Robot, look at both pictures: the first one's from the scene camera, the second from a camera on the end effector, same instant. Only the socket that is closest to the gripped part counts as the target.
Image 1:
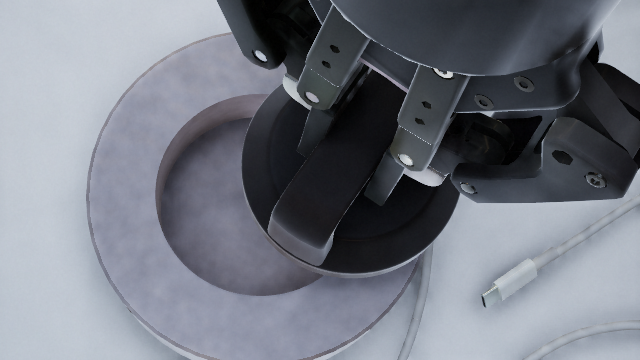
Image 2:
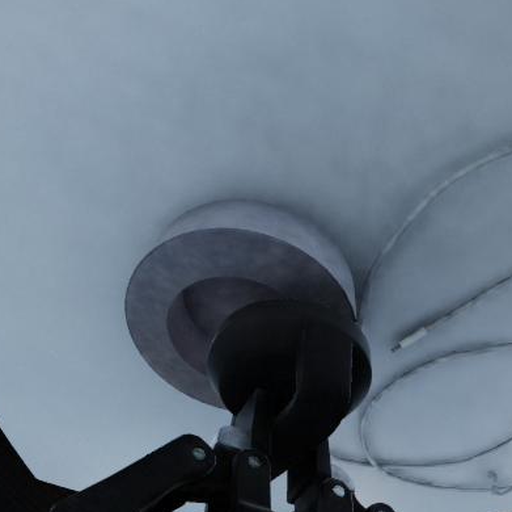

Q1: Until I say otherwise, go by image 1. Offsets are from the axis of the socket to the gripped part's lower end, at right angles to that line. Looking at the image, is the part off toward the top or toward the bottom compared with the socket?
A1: It's off toward the top of the image.
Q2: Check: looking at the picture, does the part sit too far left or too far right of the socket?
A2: Too far right
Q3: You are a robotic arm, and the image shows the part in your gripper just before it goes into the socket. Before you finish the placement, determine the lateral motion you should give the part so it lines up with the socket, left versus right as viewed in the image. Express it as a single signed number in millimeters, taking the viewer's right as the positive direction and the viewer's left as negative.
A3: -31.3 mm
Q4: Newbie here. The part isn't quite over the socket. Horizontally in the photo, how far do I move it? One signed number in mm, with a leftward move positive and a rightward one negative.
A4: +31.3 mm
